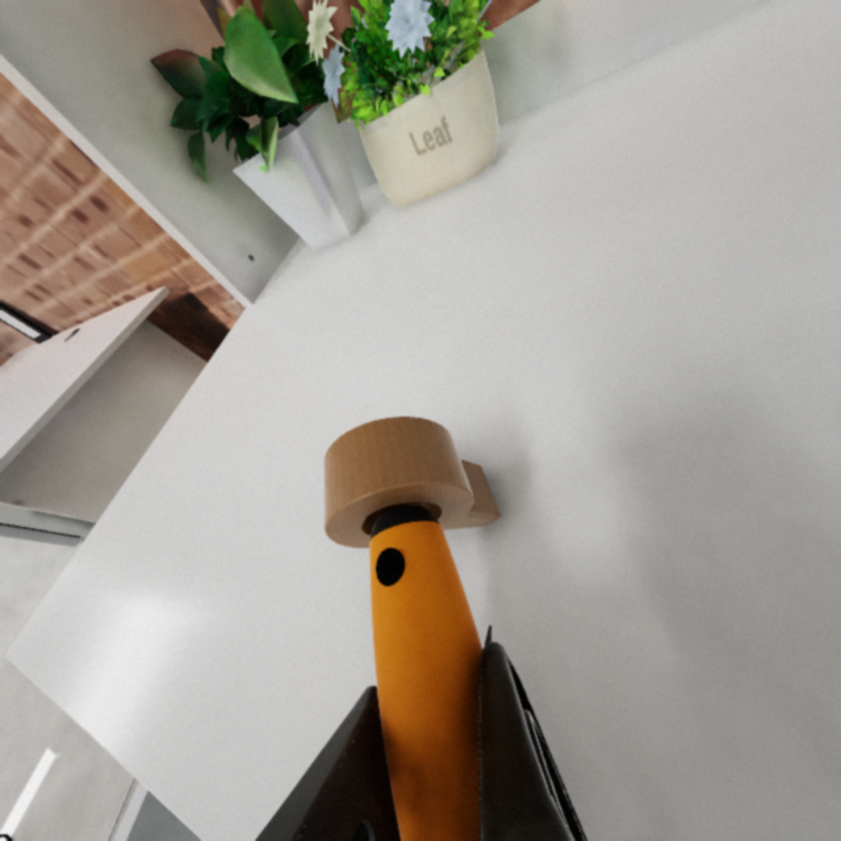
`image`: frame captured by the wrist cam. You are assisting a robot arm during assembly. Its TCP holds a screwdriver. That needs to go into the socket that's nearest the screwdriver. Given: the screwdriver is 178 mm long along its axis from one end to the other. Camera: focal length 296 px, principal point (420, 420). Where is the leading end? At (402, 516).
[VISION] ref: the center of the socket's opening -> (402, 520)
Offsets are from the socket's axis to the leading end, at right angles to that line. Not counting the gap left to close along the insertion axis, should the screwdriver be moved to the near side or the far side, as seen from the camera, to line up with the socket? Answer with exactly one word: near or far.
far
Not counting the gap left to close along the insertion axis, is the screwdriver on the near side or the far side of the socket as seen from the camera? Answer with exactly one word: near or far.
near
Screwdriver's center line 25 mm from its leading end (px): (419, 607)
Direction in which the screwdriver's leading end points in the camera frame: [-0.22, -0.76, 0.61]
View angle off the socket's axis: 69 degrees
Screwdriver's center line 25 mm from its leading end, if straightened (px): (419, 607)
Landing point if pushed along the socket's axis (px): (401, 512)
